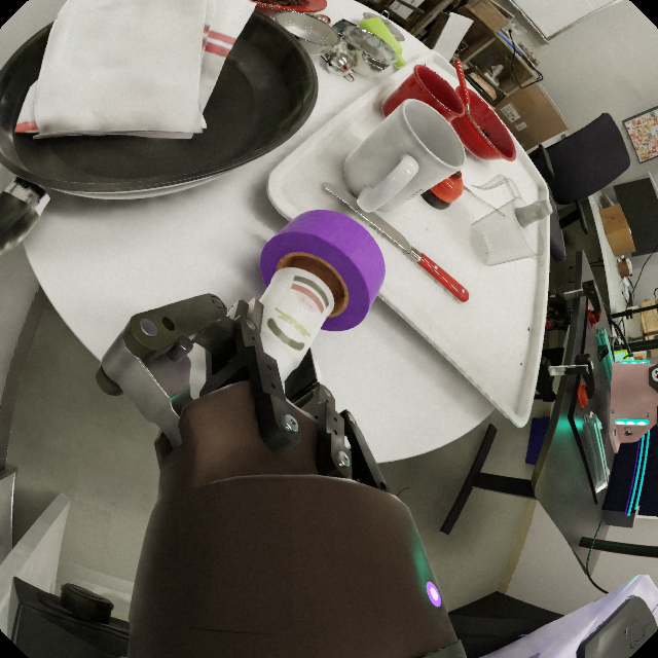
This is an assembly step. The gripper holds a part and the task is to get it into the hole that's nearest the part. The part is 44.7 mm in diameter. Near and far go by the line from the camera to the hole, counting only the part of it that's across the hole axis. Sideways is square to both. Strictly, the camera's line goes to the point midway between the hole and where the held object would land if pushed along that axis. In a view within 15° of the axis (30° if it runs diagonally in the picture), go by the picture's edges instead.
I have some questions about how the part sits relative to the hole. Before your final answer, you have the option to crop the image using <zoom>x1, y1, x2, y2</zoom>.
<zoom>220, 250, 390, 420</zoom>
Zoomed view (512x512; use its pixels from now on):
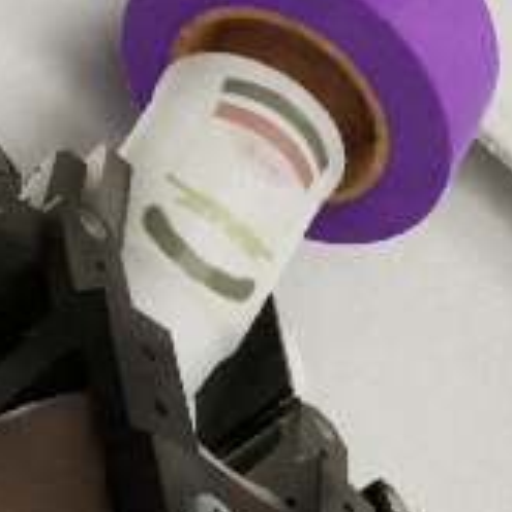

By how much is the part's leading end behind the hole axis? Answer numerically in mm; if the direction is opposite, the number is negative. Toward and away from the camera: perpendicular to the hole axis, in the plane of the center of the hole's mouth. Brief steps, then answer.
Leading end at (250, 129), hole at (273, 111)
Gap along the axis ≈ 4.1 mm
Pushed straight in, it lands at (259, 118)
Its miss has a component of 13.9 px away from the viewer
Scale that way ≈ 2.96 px/mm
Offset = 13.9 / 2.96 = 4.7 mm
So: 4.7

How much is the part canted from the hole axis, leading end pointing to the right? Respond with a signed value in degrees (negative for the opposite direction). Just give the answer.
-5
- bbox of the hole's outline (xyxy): [178, 17, 376, 195]
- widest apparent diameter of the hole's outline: 222 px
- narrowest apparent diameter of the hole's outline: 145 px
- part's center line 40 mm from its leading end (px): (164, 271)
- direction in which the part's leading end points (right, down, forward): [0.37, -0.75, 0.54]
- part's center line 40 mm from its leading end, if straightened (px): (150, 257)
